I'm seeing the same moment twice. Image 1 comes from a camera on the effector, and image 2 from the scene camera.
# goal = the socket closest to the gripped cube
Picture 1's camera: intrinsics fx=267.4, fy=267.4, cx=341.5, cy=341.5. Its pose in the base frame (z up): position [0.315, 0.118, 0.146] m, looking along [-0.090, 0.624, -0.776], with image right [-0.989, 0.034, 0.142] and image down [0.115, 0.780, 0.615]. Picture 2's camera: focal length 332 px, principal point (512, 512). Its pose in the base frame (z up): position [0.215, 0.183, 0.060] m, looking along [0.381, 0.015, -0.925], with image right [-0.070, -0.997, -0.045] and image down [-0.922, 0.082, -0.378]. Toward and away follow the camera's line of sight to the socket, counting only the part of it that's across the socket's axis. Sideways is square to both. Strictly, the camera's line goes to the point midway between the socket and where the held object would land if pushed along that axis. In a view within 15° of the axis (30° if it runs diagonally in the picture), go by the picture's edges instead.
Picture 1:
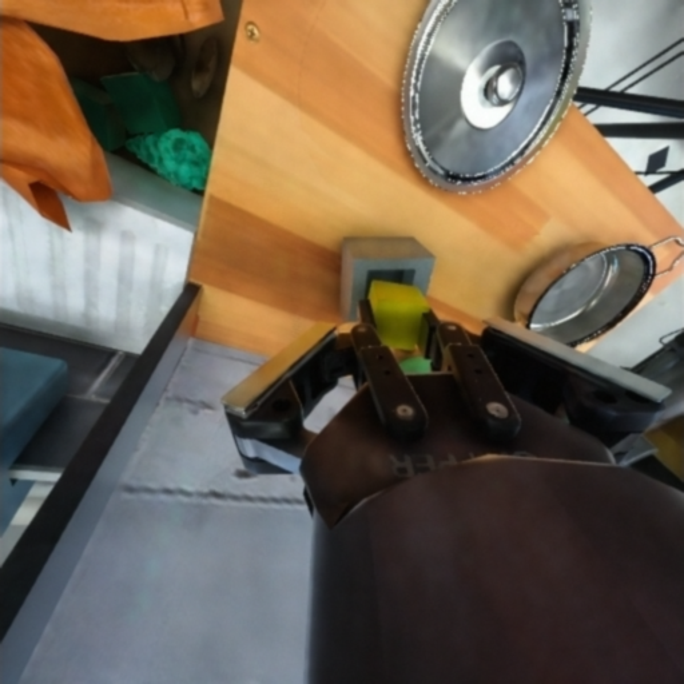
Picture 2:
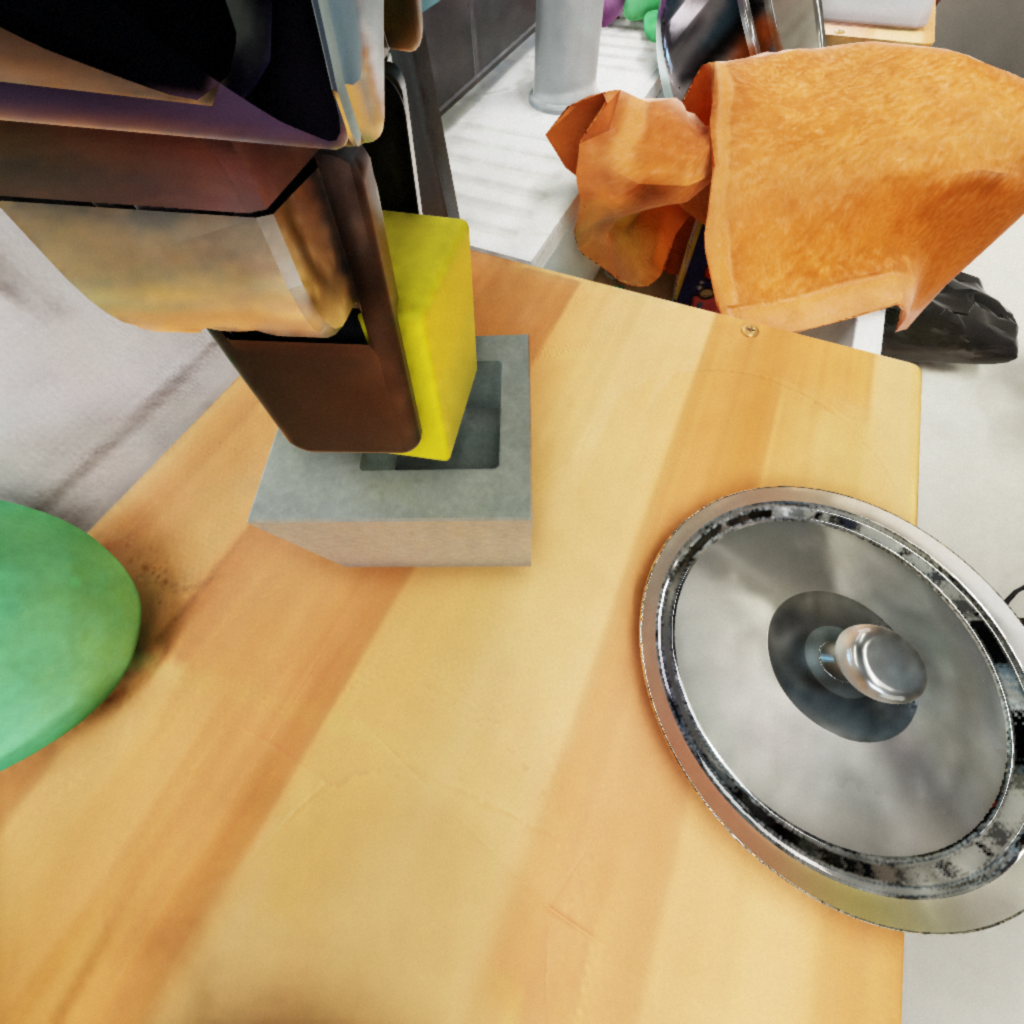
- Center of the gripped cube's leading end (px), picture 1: (389, 304)
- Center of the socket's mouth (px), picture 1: (388, 292)
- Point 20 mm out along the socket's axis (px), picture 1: (397, 308)
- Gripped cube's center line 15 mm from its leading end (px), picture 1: (393, 314)
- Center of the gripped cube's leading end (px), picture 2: (400, 403)
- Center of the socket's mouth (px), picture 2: (434, 411)
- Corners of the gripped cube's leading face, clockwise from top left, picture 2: (360, 354), (478, 369), (449, 464), (307, 444)
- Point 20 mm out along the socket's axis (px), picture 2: (405, 337)
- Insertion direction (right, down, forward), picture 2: [0.05, 0.38, 0.92]
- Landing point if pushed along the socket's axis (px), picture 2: (406, 414)
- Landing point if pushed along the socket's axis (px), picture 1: (387, 301)

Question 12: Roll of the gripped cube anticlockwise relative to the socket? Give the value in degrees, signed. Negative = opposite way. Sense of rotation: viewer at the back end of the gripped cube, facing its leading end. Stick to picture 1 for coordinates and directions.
-8

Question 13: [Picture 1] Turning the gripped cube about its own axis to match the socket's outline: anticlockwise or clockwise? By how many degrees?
8 deg anticlockwise

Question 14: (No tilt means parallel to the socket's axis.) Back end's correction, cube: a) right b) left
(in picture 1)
a

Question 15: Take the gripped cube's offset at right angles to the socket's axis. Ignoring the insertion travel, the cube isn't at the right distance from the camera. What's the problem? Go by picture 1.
It's too far from the camera.

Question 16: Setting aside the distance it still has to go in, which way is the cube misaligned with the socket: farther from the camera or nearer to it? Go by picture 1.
Farther

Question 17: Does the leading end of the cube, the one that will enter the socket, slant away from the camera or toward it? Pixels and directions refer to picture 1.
away

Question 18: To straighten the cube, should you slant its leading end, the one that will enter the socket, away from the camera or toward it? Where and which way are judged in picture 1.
toward

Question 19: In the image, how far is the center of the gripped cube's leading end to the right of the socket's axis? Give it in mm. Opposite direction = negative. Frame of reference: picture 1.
-3

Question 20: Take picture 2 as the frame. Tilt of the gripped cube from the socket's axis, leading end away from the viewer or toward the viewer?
Toward

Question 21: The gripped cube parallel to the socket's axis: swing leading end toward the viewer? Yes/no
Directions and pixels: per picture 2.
No
